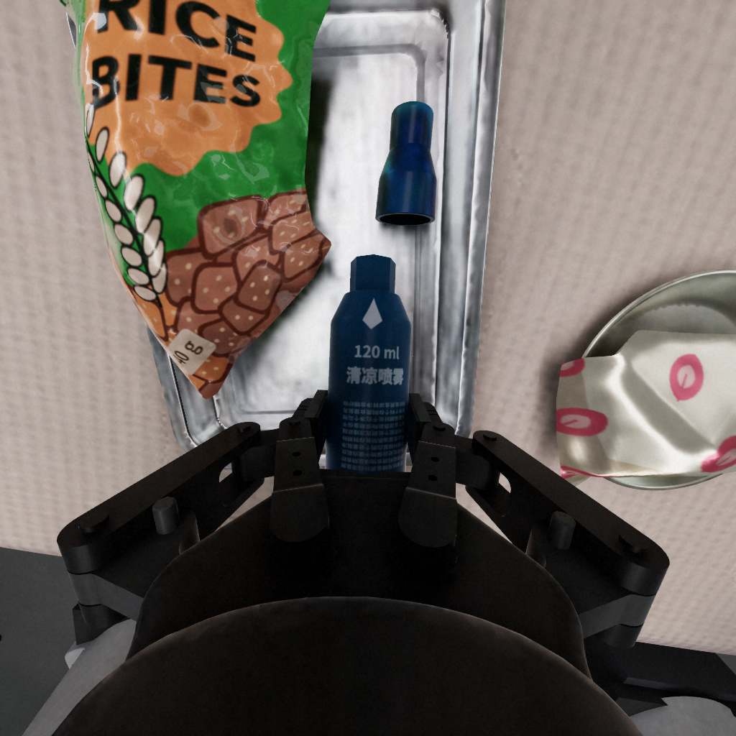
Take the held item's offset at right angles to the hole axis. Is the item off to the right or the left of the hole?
It's off to the left.
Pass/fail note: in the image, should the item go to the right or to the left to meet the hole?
To the right
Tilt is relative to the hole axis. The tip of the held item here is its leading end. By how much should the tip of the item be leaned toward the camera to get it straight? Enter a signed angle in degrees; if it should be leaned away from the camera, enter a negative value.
16.2°
